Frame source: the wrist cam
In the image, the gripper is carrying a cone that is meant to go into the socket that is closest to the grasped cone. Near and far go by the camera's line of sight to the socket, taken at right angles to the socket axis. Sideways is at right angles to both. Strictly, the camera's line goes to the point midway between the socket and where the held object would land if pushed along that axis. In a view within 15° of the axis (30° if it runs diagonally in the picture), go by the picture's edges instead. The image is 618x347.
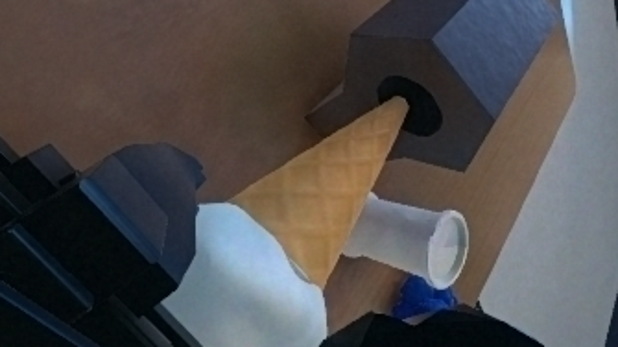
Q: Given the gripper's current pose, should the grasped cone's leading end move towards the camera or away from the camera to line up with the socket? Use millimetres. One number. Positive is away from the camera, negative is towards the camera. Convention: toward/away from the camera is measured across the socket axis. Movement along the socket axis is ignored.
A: 5.5

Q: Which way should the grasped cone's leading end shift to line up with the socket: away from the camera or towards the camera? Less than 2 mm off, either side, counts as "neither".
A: Away

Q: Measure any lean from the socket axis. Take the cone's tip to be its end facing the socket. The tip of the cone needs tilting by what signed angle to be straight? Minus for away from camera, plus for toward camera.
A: -4°

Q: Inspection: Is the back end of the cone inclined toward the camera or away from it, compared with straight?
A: The back end is inclined 4° away from the camera.
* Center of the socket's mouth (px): (408, 107)
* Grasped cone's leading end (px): (403, 101)
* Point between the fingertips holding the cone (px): (203, 288)
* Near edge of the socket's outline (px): (425, 88)
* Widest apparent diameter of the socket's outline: 75 px
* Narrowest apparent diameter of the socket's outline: 46 px
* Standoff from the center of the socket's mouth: 3.7 mm
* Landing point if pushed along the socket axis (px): (410, 93)
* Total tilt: 4°
